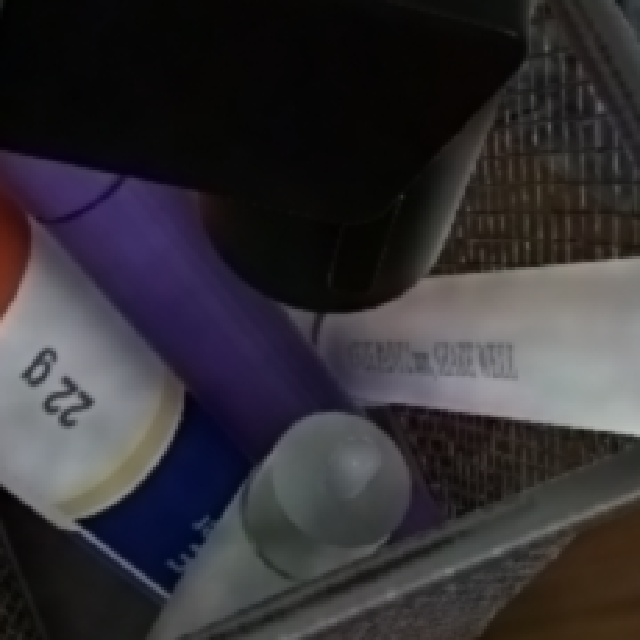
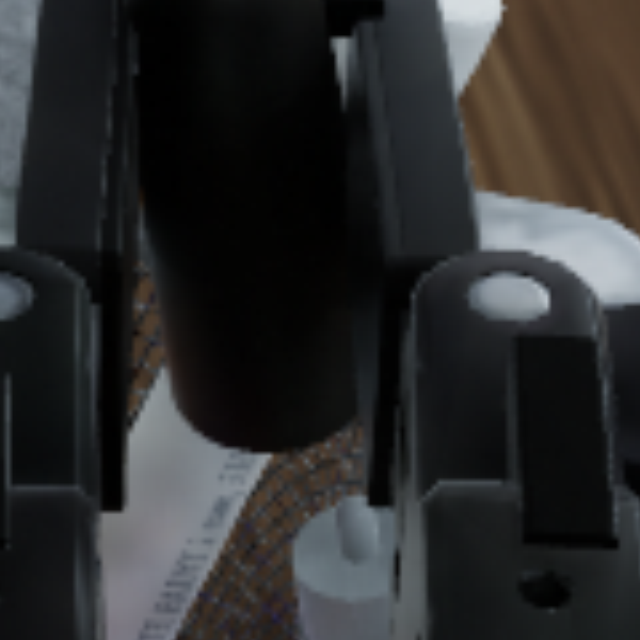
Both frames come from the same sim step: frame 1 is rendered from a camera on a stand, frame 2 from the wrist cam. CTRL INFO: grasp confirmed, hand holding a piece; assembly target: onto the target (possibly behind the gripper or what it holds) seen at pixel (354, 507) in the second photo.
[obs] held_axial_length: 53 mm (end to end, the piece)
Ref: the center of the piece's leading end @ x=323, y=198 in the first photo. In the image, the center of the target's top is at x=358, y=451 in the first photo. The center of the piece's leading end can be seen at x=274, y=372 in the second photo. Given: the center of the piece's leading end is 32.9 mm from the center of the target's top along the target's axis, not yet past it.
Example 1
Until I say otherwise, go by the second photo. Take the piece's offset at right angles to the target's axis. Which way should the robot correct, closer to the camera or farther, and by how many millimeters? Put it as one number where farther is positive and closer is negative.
+1.8 mm
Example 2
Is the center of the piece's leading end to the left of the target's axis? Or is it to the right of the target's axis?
left
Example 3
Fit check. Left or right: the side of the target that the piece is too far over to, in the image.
Left
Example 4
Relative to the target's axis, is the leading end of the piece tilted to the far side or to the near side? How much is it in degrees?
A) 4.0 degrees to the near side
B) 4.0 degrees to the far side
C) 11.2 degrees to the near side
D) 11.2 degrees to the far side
C
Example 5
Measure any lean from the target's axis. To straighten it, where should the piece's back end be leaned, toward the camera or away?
It should be leaned toward the camera.
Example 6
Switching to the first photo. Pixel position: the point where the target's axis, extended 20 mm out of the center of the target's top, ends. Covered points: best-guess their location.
x=353, y=356
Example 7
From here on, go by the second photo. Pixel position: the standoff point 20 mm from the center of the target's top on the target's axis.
x=347, y=415
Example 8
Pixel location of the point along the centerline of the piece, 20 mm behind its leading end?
x=252, y=216
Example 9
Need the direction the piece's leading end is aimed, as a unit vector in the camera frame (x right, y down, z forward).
[0.02, 0.66, 0.75]
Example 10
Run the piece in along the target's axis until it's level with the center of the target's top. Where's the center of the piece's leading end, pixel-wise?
x=294, y=529
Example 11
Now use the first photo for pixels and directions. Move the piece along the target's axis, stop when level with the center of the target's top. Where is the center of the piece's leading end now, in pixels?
x=338, y=389
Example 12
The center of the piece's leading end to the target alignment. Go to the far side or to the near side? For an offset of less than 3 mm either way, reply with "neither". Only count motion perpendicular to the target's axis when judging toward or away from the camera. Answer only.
near side
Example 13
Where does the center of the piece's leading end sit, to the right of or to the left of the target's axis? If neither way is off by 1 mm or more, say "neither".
left
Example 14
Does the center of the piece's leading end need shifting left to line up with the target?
no
